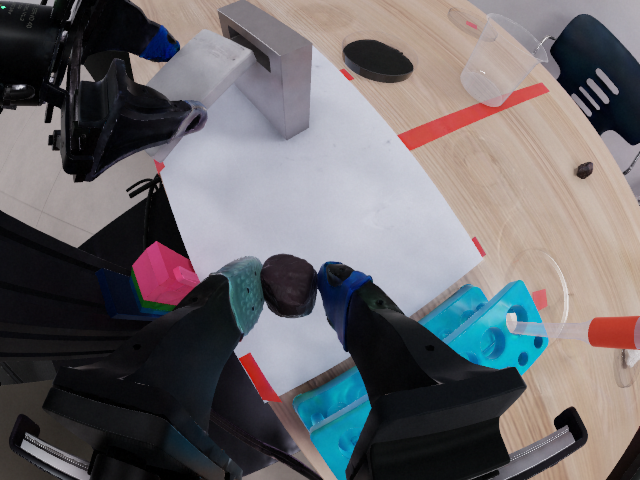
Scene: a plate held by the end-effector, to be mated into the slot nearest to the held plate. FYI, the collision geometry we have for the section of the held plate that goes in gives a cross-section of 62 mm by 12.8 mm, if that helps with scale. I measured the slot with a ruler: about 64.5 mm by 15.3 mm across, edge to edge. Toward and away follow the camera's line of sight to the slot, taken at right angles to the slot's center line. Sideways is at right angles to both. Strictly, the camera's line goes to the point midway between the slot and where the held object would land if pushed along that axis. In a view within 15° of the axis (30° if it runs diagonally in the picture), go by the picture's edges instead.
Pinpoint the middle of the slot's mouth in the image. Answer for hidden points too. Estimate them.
(247, 46)

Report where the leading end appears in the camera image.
(229, 42)

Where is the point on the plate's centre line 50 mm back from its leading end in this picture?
(182, 87)

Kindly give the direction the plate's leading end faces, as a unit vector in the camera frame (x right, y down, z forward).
[0.64, -0.76, 0.03]

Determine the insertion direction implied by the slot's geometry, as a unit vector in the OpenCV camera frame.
[0.79, -0.58, 0.21]

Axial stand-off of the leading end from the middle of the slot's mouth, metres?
0.0079 m

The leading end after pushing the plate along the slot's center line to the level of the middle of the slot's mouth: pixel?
(238, 38)

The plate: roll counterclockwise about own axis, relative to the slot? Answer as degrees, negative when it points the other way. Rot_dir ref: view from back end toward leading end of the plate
-3

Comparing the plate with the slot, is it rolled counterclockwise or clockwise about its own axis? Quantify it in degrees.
Clockwise, 3 degrees

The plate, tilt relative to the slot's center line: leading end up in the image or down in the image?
Up

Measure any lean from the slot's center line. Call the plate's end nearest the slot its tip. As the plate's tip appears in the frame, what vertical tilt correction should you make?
Tip tilted down

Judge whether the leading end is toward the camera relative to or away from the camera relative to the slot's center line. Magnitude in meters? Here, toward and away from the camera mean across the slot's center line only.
Away, 0.0104 m
